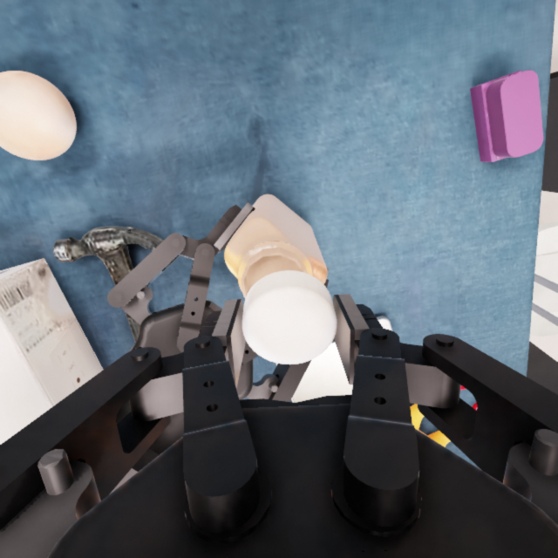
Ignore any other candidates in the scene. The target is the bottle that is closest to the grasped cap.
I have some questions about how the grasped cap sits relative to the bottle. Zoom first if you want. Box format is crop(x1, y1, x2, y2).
crop(200, 210, 360, 370)
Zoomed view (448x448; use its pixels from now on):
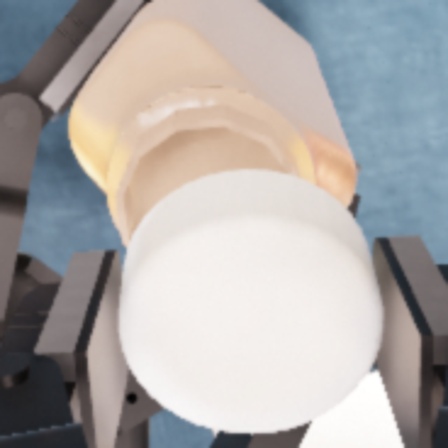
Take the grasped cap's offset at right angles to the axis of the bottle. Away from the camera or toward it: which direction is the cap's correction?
Toward the camera.
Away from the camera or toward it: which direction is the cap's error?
Away from the camera.
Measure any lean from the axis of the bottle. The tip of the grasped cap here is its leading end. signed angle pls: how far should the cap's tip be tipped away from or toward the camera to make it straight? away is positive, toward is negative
+10°
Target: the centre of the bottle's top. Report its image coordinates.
(210, 210)
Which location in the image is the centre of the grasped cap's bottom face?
(248, 277)
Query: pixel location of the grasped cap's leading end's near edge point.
(251, 167)
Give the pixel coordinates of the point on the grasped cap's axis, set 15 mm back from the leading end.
(251, 334)
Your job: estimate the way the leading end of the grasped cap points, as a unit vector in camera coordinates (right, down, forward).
[-0.01, -0.50, 0.87]
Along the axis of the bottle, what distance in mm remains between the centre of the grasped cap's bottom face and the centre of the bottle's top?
24 mm
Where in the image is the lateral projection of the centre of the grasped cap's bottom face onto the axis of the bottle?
(207, 262)
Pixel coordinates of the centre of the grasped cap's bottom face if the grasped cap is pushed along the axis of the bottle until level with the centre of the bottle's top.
(246, 224)
